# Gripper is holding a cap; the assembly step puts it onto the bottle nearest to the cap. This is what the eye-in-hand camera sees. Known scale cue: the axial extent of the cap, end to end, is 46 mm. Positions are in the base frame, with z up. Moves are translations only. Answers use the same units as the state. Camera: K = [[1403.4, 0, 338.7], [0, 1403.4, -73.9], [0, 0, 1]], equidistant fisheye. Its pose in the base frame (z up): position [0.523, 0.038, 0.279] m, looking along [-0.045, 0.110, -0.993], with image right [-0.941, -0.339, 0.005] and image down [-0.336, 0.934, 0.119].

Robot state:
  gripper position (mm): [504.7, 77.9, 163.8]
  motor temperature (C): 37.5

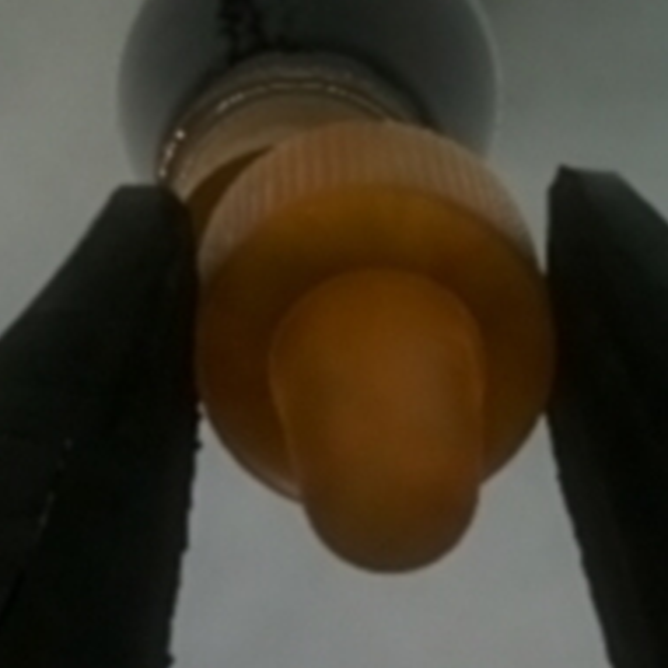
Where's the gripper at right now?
[504.7, 77.9, 163.8]
